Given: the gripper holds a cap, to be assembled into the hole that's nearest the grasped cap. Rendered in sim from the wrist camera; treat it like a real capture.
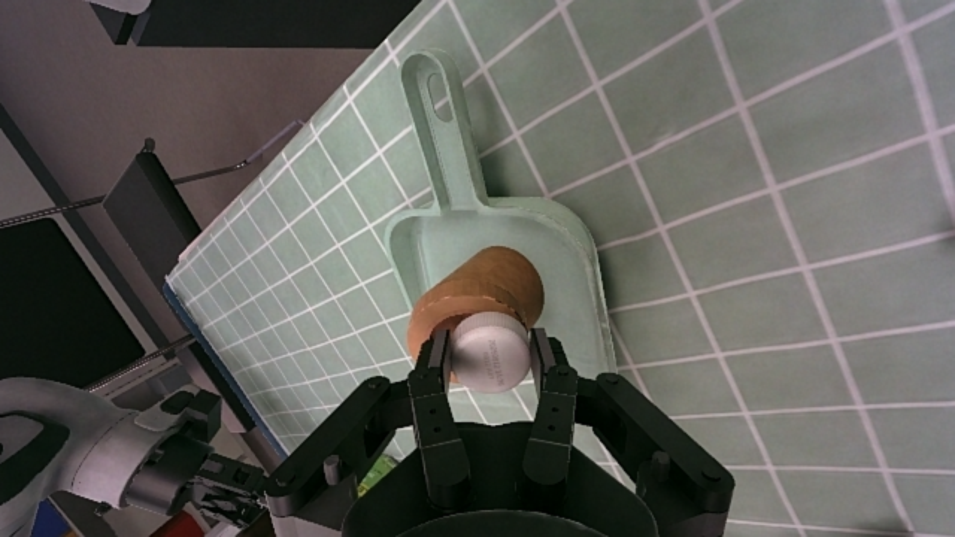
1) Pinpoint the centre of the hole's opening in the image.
(467, 343)
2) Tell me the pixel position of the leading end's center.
(490, 344)
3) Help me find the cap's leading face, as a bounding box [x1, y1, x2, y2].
[450, 311, 529, 375]
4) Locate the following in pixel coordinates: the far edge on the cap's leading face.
(489, 375)
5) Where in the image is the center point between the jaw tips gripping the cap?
(491, 349)
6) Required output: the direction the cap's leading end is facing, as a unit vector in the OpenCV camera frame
[0.00, -0.42, 0.91]
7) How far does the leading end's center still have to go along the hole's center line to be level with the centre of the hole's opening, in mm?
6.2 mm
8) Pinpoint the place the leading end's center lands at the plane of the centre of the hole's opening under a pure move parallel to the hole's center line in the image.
(489, 336)
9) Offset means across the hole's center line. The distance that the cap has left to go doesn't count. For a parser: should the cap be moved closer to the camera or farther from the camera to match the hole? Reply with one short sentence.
It should be moved farther from the camera.
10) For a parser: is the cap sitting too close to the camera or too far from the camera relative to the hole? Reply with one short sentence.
It is too close to the camera.
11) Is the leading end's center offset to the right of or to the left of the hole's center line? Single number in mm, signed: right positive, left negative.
12.0
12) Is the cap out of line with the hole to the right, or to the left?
right
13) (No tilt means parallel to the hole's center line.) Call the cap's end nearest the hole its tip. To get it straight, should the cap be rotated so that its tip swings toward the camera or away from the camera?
Toward the camera
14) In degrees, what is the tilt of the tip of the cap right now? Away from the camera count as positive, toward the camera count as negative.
+8°
